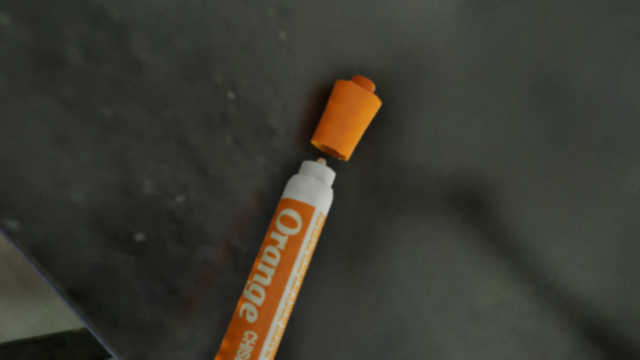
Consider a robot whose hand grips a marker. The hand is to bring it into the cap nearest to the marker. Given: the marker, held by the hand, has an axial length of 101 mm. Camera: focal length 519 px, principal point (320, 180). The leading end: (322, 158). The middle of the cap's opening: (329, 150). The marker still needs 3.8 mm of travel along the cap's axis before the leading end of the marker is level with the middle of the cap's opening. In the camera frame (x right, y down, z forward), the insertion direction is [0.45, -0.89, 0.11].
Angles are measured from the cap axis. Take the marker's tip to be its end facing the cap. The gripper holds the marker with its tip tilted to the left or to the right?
The tip is tilted to the left.
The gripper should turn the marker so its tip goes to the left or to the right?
So the tip goes to the right.
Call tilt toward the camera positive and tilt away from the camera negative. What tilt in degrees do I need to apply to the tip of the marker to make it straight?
+12°
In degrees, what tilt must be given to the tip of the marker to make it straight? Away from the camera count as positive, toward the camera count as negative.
-12°
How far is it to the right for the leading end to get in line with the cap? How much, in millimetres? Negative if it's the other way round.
0.7
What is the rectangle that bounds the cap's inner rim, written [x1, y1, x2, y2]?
[312, 141, 346, 159]
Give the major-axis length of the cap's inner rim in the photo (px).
38 px
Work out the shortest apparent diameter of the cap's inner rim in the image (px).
6 px
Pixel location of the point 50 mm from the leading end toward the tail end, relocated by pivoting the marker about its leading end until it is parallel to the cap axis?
(257, 286)
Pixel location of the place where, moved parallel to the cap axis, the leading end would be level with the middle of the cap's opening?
(327, 149)
